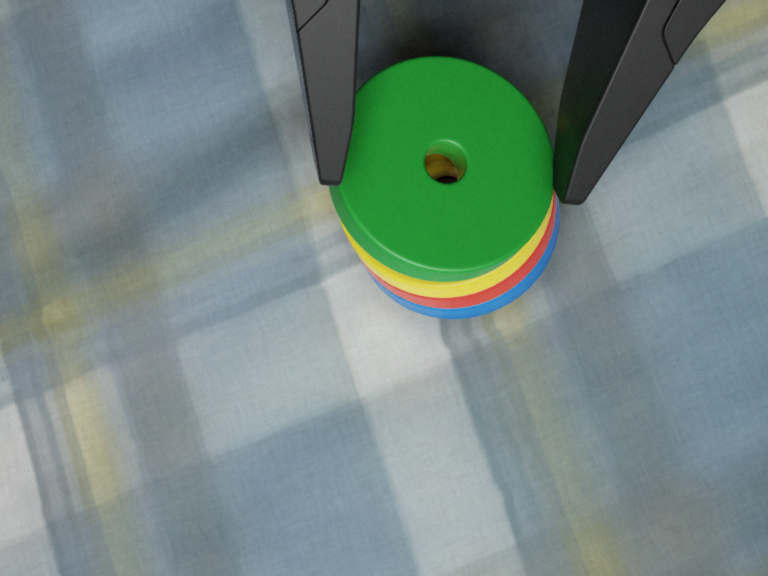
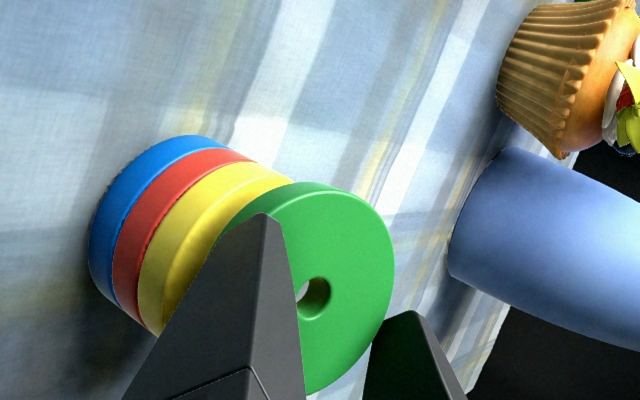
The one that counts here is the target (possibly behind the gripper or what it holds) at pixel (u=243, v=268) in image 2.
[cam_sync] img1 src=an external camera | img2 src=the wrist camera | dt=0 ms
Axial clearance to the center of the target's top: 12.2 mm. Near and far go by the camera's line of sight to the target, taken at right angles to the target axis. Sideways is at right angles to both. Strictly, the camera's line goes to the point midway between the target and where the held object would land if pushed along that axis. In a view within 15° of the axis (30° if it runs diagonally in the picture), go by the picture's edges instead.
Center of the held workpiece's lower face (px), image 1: [436, 174]
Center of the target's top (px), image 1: [441, 182]
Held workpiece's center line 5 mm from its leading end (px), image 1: [442, 166]
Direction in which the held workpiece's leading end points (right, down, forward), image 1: [-0.21, 0.26, 0.94]
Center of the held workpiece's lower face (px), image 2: [291, 284]
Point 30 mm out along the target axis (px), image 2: [356, 341]
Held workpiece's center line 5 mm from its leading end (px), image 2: [305, 293]
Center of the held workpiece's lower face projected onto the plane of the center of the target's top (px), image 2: [248, 257]
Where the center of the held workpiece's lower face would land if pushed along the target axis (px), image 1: [444, 195]
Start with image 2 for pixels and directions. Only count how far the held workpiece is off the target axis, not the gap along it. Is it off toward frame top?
Yes
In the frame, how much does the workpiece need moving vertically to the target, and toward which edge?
2.5 mm, toward the bottom edge
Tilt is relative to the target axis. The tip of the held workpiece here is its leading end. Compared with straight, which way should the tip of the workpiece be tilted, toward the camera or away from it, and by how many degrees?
Toward the camera, 21°
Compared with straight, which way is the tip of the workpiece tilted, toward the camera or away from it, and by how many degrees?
Away from the camera, 21°
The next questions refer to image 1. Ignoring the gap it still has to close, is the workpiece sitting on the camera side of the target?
Yes
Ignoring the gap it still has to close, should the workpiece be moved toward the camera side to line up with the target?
No
